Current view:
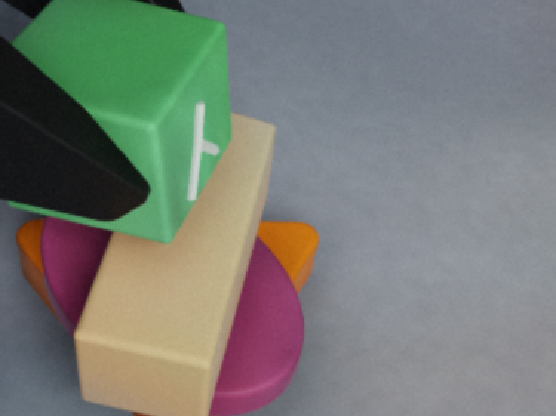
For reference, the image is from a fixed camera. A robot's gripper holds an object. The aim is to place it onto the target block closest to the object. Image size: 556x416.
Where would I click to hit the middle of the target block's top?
(185, 213)

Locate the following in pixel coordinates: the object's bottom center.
(127, 170)

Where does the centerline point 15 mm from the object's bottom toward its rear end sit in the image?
(116, 104)

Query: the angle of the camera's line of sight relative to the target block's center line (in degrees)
40

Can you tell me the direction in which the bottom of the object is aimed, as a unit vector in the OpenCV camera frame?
[-0.15, 0.67, 0.73]

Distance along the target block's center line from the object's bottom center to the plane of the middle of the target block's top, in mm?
3.7 mm

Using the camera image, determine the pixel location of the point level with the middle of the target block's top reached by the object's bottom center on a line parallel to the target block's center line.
(128, 184)

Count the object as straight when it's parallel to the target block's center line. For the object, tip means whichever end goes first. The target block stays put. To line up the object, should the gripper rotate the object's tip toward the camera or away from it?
Rotate the tip 5° away from the camera.

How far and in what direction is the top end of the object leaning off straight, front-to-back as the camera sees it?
5° away from the camera

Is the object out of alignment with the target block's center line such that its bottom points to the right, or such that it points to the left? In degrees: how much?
6° right

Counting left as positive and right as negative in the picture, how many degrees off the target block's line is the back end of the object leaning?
6°

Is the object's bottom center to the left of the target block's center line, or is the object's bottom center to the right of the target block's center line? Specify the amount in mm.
9.8 mm left

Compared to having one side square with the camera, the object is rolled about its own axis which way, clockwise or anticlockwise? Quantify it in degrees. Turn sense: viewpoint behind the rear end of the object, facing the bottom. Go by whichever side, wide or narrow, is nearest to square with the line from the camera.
31° clockwise

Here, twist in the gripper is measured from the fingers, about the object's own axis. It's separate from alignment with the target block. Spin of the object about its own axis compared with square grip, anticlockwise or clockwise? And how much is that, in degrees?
7° clockwise

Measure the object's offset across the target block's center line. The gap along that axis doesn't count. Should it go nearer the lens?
Yes

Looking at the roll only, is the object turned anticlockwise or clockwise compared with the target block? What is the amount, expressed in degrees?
9° clockwise
